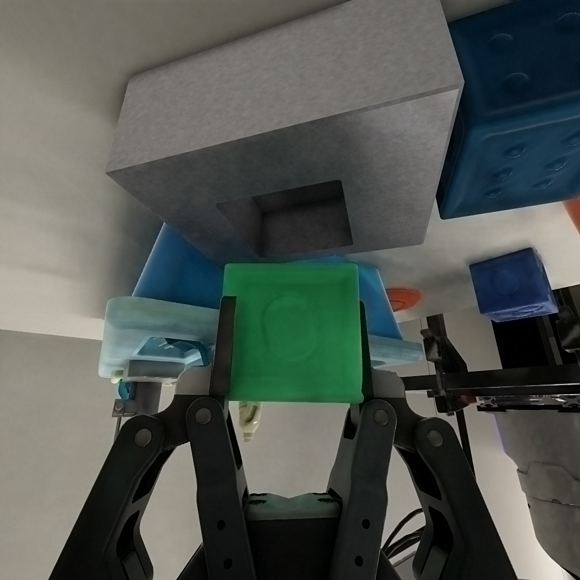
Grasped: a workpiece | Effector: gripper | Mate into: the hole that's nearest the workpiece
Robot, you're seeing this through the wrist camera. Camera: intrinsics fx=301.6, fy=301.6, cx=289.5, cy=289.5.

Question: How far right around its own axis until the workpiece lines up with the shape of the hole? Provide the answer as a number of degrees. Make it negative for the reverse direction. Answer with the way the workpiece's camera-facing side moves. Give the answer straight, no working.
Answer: -14

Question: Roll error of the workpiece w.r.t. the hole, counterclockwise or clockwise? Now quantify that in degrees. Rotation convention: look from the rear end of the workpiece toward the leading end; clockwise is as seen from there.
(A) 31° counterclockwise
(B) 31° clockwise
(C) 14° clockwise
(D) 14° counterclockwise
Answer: C

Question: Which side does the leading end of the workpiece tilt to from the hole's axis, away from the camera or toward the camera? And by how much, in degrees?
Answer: toward, 4°

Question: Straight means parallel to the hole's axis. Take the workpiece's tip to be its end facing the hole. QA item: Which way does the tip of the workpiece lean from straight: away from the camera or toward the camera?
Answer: The tip leans 4° toward the camera.

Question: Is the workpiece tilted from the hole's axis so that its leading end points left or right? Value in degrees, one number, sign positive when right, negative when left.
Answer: 1

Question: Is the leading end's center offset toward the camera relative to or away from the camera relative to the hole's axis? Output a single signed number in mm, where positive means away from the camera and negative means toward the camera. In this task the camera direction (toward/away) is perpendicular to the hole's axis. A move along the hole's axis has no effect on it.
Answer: 8.8

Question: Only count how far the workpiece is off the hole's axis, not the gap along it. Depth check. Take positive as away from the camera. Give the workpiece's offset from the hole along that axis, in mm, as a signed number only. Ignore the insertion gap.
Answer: +8.8

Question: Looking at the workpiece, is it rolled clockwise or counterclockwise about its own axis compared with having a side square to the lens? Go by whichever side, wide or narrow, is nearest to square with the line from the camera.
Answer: counterclockwise
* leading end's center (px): (292, 282)
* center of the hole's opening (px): (291, 227)
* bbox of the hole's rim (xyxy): [213, 179, 353, 258]
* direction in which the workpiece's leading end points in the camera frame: [0.02, -0.96, 0.28]
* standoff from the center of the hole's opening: 26.0 mm
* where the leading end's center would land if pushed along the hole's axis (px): (292, 236)
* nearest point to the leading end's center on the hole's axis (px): (292, 275)
